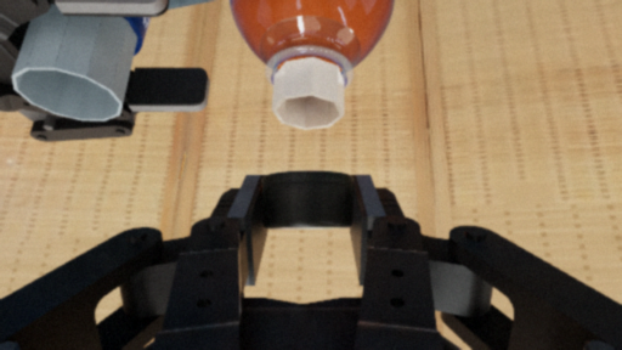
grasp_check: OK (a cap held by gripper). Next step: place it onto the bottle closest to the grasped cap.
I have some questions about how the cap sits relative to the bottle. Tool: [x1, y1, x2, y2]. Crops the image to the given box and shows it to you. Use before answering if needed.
[170, 50, 420, 300]
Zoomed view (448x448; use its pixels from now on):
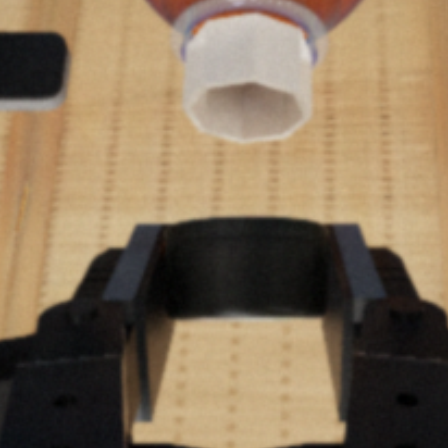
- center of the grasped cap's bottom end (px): (245, 228)
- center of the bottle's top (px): (247, 113)
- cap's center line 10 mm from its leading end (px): (246, 281)
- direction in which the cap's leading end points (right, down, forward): [-0.01, -0.99, 0.15]
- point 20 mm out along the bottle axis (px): (244, 207)
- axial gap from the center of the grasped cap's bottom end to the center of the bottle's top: 22.6 mm
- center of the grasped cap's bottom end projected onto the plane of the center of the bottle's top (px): (249, 123)
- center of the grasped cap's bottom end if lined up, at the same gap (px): (244, 220)
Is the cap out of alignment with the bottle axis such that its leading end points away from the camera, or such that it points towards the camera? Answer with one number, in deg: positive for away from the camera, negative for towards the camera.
-13
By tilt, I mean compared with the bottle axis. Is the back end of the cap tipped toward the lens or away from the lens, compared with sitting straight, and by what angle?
Away from the lens, 13°
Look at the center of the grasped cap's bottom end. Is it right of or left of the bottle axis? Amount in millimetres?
0.3 mm right
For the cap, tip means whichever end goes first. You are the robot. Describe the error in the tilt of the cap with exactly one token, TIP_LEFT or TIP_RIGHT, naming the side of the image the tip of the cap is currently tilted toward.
TIP_LEFT
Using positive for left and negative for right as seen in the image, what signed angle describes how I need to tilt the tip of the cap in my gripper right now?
-2°
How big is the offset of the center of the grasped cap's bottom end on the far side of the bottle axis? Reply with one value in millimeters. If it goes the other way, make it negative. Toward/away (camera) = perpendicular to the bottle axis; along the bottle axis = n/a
4.0
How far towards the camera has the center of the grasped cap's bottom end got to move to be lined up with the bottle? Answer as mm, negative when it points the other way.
4.0
